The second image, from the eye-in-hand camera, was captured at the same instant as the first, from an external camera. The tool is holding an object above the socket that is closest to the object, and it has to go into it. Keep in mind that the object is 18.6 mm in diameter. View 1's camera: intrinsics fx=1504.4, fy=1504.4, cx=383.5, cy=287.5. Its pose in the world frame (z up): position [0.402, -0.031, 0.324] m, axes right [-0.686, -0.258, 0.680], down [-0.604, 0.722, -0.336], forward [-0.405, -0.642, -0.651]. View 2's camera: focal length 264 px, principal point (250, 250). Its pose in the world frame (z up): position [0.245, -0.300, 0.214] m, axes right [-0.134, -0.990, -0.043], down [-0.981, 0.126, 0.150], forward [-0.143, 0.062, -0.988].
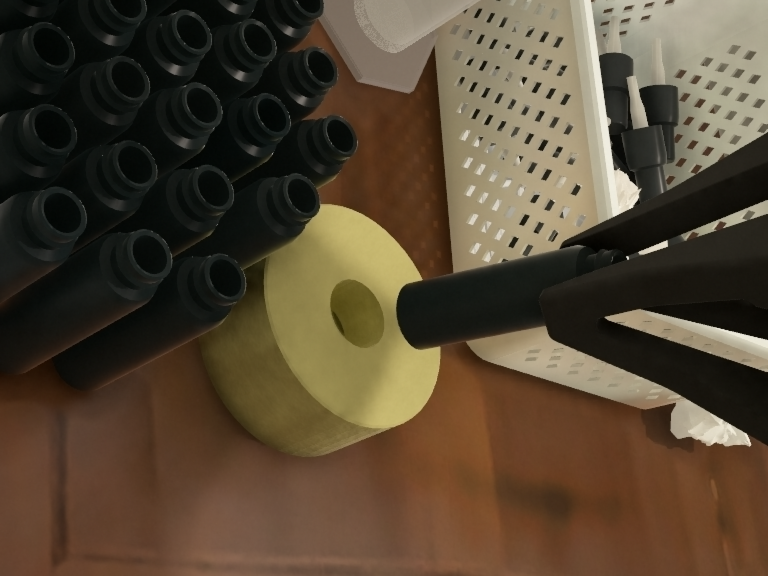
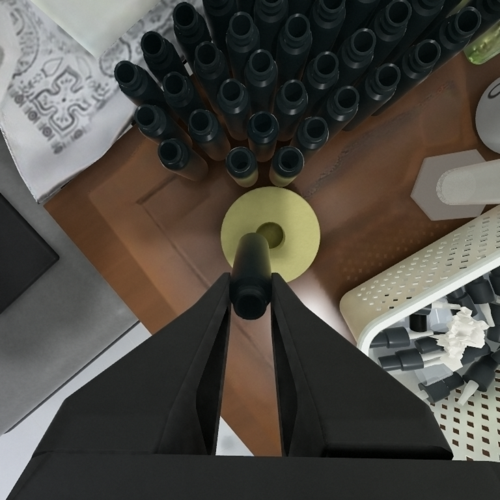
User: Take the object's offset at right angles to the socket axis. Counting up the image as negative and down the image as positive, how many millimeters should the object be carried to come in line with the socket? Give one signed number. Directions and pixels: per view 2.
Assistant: -3.2 mm
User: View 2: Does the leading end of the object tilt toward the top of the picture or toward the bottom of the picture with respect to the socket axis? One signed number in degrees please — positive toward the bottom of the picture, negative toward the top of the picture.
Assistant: -12.7
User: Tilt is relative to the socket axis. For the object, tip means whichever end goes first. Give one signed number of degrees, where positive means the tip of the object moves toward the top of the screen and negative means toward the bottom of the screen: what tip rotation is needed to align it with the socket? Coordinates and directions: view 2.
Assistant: -12.7
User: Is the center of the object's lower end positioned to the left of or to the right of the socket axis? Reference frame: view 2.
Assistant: left
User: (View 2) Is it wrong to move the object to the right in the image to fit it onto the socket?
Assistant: No
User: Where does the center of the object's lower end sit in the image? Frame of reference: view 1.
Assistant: (413, 316)
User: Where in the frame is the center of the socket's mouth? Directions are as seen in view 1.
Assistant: (357, 313)
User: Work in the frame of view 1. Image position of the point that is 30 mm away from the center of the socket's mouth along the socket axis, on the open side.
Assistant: (430, 278)
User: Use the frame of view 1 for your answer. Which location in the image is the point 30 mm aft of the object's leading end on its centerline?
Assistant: (507, 297)
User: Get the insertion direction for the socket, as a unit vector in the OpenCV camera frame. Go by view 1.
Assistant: [-0.68, 0.34, 0.65]
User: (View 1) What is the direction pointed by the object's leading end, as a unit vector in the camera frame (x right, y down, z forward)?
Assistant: [-0.81, 0.18, 0.56]
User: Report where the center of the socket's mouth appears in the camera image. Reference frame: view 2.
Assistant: (270, 237)
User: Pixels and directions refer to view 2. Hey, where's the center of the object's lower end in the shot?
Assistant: (253, 247)
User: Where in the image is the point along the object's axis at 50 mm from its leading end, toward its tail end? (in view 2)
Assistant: (250, 288)
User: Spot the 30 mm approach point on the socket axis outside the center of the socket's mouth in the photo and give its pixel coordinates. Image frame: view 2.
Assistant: (271, 242)
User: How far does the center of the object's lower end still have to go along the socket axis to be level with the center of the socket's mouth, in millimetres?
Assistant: 25.9 mm
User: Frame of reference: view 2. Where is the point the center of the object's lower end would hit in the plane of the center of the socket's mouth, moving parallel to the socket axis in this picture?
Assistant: (254, 241)
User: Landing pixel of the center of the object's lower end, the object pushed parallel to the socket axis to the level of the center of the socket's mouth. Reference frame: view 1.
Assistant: (351, 346)
